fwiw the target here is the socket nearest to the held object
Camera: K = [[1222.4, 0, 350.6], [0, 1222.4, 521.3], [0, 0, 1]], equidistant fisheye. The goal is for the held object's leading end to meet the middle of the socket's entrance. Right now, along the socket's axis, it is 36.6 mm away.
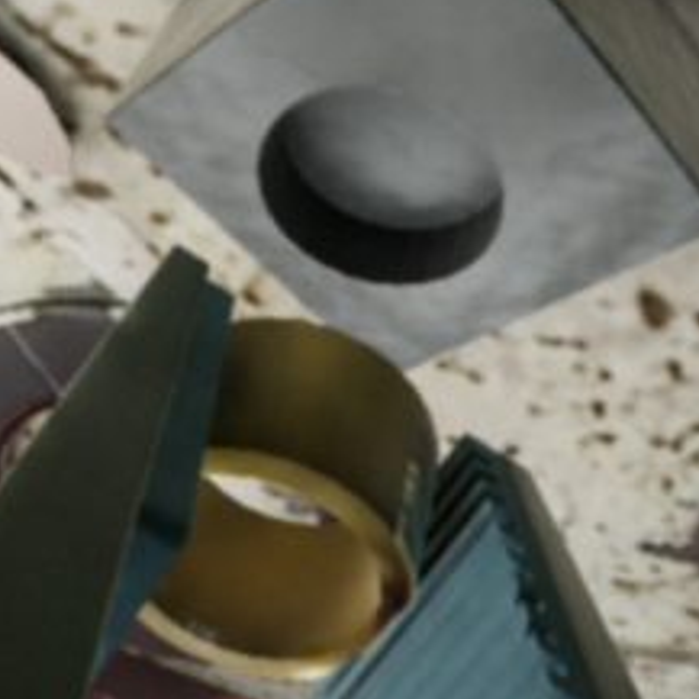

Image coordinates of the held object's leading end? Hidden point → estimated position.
(294, 438)
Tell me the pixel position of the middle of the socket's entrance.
(379, 190)
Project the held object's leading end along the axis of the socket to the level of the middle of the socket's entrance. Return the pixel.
(373, 191)
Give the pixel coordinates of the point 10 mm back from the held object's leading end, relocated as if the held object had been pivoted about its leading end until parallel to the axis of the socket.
(266, 526)
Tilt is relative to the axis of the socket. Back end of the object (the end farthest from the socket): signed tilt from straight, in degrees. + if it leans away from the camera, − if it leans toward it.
-9°
